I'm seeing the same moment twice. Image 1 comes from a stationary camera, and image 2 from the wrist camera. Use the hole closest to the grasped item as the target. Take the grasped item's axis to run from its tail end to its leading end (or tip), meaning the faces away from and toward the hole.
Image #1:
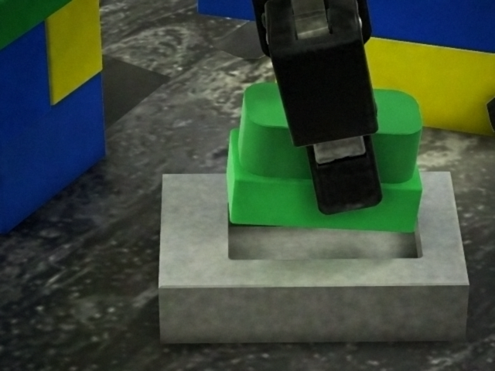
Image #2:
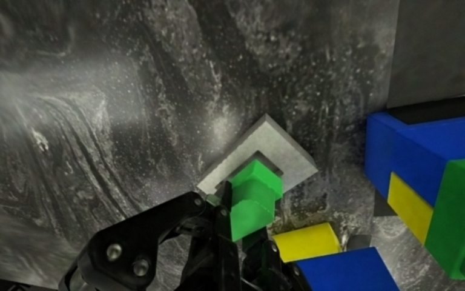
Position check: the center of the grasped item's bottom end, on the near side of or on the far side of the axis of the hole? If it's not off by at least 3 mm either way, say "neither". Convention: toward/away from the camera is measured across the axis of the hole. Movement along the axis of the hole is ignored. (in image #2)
neither
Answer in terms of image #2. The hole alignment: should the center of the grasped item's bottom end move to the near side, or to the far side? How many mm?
2 mm to the far side
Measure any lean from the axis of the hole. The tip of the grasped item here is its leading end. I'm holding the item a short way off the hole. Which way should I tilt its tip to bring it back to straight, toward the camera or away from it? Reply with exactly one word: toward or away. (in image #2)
away
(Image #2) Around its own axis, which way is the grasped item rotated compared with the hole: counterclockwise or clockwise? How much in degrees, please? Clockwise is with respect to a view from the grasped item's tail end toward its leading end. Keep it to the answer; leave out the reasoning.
2° counterclockwise
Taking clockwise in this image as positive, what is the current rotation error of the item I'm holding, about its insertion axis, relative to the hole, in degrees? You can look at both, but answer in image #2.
-2°
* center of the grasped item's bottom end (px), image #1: x=319, y=202
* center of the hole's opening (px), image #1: x=323, y=228
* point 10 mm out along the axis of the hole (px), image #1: x=324, y=205
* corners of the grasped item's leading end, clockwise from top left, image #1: x=226, y=171, x=404, y=181, x=415, y=233, x=230, y=223
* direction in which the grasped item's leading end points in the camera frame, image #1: [-0.10, 0.82, 0.56]
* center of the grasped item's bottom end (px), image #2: x=245, y=187
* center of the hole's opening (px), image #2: x=246, y=180
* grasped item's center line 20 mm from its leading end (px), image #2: x=241, y=204
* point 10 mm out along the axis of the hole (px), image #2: x=245, y=187
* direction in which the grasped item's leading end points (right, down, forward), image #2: [0.24, -0.51, 0.83]
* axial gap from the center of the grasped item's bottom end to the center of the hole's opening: 13 mm
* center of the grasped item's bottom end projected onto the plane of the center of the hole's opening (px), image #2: x=247, y=179
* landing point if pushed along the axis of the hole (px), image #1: x=318, y=231
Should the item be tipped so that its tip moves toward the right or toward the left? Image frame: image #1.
Its tip should move toward the right.
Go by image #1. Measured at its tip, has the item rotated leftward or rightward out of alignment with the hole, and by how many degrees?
Leftward, 6°
